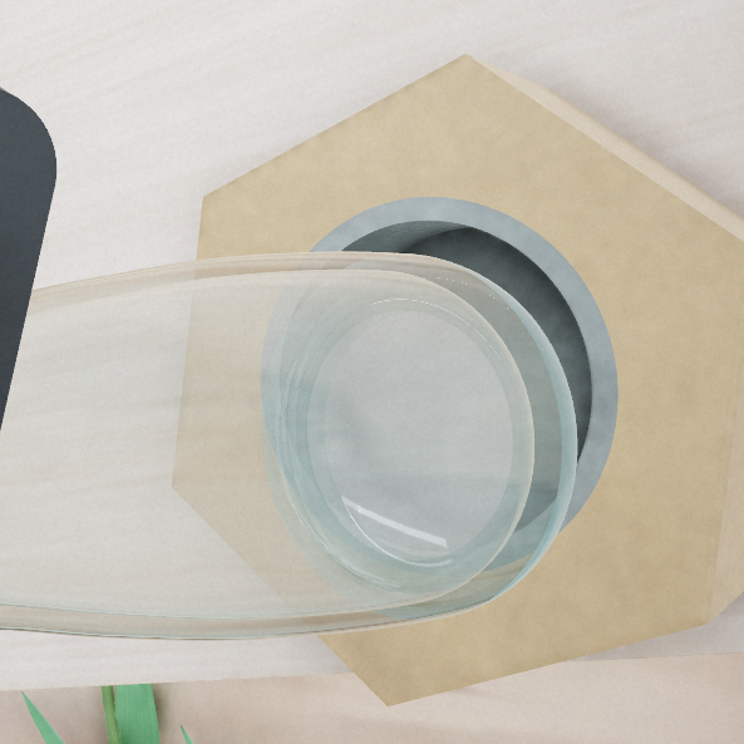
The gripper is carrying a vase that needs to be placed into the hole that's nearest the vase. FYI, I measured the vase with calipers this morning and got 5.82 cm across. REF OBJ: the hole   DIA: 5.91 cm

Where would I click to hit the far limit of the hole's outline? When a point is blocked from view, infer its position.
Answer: (282, 411)

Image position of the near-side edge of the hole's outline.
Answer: (588, 354)

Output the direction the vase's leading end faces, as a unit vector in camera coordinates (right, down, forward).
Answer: [0.74, 0.04, 0.68]

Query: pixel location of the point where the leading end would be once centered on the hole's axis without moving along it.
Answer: (382, 391)

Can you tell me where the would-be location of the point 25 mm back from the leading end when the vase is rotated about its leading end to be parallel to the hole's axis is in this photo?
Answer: (359, 447)

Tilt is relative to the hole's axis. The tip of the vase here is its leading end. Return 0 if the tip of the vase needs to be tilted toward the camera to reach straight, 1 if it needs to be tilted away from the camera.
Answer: 1

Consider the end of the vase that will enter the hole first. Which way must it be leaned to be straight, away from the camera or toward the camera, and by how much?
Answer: Away from the camera, 11.6°

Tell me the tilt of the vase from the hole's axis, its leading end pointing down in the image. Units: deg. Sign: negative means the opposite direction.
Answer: +4.3

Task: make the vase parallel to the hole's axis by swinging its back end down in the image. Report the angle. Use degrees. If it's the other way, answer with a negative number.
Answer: +4.3

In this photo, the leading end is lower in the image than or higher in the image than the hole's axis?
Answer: Lower

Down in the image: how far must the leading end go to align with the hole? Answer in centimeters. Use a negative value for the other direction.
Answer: -0.81

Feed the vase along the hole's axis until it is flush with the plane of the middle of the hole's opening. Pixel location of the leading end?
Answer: (465, 424)

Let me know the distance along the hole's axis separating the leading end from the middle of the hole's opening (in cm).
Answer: 1.80

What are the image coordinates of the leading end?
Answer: (425, 433)

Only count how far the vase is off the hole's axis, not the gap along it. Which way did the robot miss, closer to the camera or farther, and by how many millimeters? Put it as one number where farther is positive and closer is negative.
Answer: -6.1 mm

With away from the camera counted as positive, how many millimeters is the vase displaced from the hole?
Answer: -6.1 mm
